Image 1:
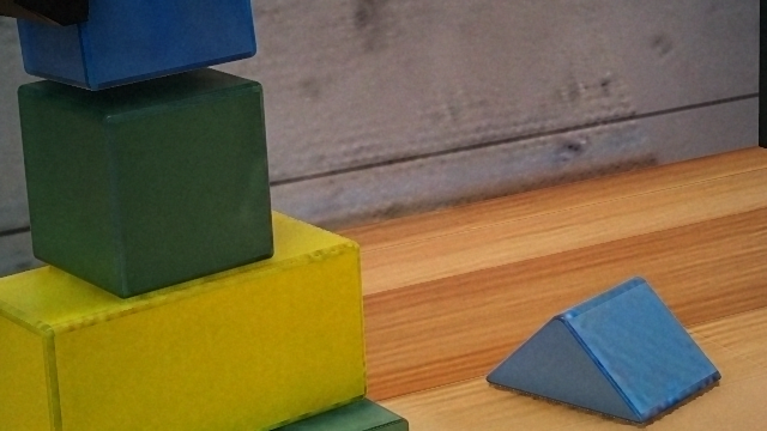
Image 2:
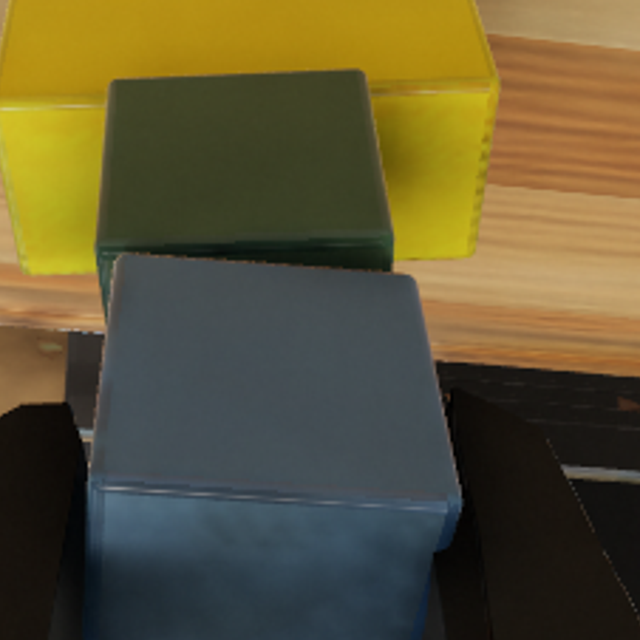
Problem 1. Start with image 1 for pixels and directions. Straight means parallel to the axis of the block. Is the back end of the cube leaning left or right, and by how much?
Left, 4°
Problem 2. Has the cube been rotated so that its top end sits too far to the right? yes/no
no
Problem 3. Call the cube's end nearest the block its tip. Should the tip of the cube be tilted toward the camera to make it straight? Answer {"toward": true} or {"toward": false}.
{"toward": false}
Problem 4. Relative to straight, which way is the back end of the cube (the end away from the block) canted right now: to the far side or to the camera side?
Far side
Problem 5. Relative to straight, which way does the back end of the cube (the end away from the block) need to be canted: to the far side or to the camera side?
Camera side
